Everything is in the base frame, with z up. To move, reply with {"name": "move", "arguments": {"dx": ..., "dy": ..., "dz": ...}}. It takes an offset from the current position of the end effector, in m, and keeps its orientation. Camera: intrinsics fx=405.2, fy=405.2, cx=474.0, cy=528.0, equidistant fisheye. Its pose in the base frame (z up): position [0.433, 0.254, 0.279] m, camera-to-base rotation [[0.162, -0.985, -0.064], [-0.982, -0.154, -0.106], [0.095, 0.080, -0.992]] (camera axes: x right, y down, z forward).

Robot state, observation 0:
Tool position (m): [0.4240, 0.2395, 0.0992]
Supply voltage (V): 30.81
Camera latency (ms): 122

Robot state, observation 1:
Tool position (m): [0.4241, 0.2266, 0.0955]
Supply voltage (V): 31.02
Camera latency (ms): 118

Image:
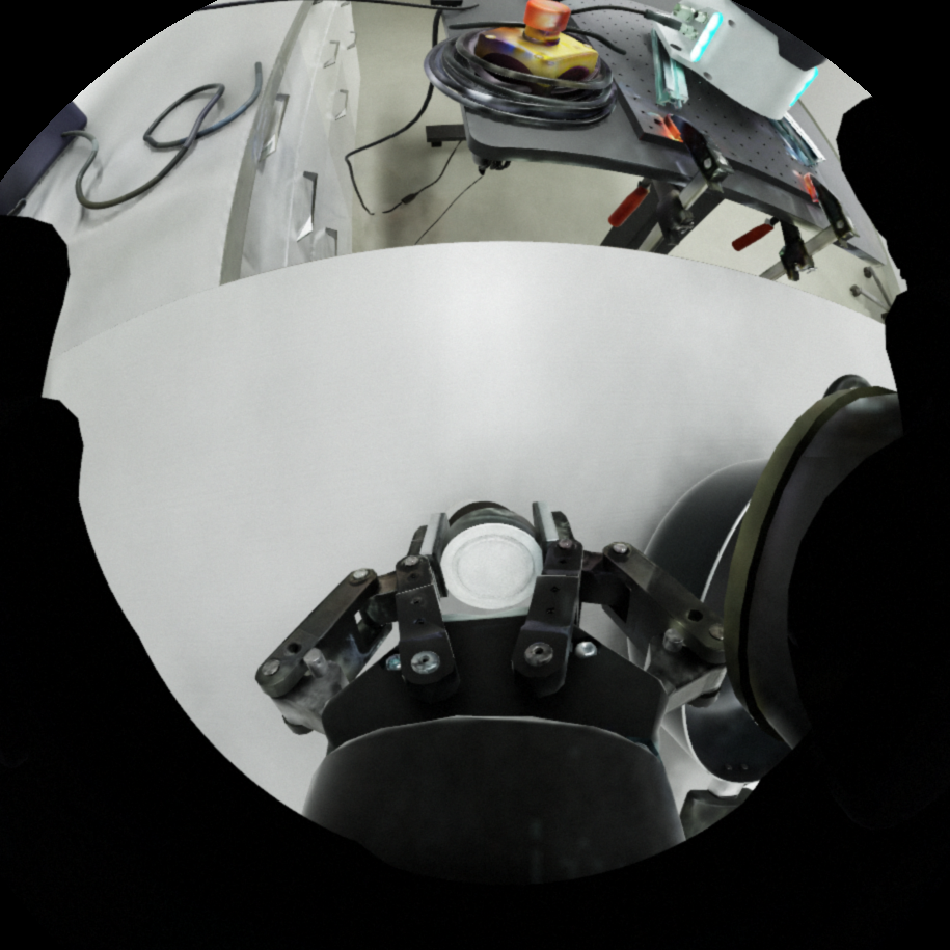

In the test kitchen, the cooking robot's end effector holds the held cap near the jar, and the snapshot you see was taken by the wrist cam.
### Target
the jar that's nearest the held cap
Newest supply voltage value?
31.02 V

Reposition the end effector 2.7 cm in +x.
{"name": "move", "arguments": {"dx": 0.0270, "dy": 0.0000, "dz": 0.0000}}

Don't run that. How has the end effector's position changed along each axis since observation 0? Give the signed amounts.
[0.0001, -0.0129, -0.0037]
